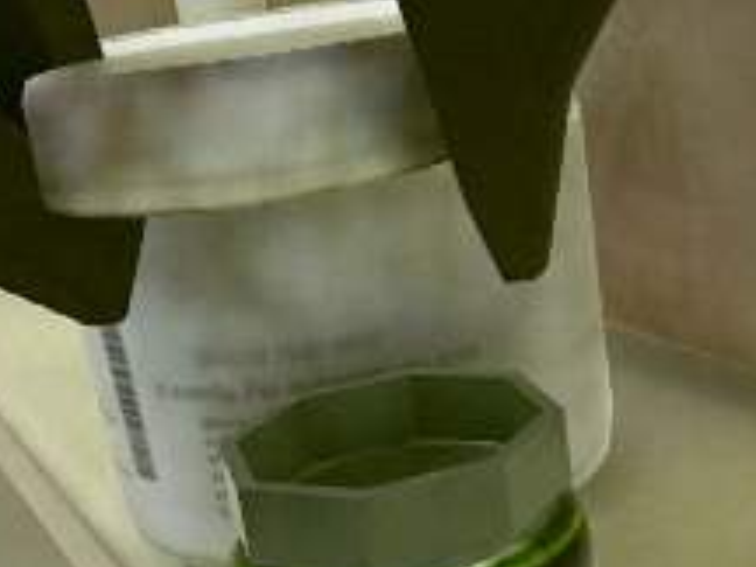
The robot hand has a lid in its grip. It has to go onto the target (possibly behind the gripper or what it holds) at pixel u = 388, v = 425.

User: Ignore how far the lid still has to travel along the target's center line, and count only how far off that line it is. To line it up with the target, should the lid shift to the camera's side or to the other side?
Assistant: the camera's side
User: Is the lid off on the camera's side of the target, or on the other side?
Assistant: the other side
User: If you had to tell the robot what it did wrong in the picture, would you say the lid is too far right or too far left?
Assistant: I'd say it's too far left.
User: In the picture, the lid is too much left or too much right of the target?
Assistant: Too much left
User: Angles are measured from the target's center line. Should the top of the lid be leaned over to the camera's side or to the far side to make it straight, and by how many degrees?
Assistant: To the camera's side, 2 degrees.
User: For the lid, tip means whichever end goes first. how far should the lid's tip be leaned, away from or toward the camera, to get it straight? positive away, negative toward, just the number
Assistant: +2°
